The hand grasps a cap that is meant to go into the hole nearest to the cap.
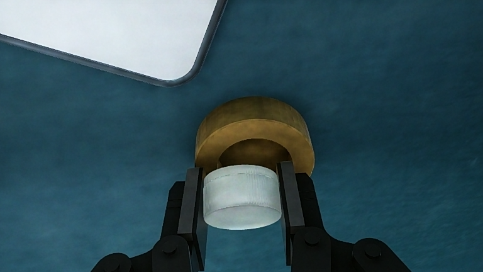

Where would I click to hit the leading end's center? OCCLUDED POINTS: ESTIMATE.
(240, 180)
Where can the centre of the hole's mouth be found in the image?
(254, 167)
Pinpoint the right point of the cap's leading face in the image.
(277, 177)
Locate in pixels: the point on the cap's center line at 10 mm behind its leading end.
(242, 203)
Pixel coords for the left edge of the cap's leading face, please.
(203, 182)
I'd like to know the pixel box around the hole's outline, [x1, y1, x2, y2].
[217, 138, 292, 192]
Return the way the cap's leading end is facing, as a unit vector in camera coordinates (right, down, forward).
[-0.05, -0.87, 0.48]
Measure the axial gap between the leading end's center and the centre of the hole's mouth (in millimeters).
7.5
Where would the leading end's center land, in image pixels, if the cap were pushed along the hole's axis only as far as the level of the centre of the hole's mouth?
(240, 167)
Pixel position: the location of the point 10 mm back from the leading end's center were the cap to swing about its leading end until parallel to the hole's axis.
(241, 198)
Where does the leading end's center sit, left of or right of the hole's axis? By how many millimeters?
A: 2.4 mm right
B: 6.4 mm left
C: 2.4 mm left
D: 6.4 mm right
B
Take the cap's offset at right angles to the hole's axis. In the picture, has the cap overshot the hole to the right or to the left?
It has overshot to the left.
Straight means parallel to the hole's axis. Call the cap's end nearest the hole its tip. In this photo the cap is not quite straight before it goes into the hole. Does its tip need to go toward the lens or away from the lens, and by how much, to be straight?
Away from the lens, 21°
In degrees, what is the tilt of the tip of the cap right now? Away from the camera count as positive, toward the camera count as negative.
-21°
